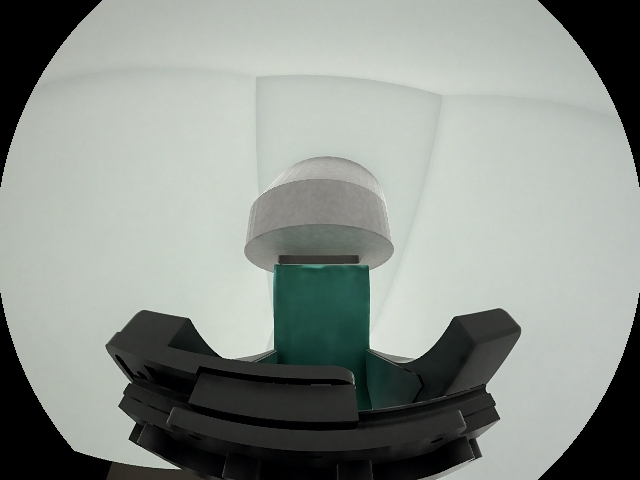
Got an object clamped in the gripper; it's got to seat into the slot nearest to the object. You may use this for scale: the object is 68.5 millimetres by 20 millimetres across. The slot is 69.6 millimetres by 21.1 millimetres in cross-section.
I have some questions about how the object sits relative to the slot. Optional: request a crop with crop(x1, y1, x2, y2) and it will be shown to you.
crop(230, 240, 400, 410)
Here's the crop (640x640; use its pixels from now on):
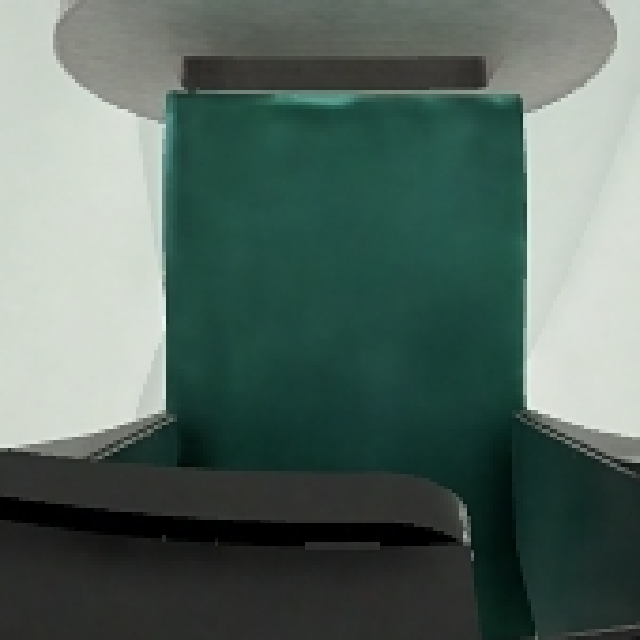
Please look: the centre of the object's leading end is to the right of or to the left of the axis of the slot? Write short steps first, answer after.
Leading end at (343, 107), slot at (335, 75)
Gap along the axis ≈ 10.5 mm
Pushed straight in, it lands at (343, 58)
Its miss has a component of 7.4 px right
Scale that way ≈ 4.77 px/mm
Offset = 7.4 / 4.77 = 1.6 mm
So: Right
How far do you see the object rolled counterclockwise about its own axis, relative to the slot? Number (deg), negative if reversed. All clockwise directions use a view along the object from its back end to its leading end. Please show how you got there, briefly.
Across its leading end, its midline runs from (173, 105) to (511, 107)
Matched to the slot, that would run from (173, 104) to (511, 107)
So it's rolled about 0°
So: 0
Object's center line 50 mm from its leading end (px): (344, 361)
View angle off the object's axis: 74°
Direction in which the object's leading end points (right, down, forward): [0.00, -0.92, 0.40]
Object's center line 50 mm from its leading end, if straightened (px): (347, 361)
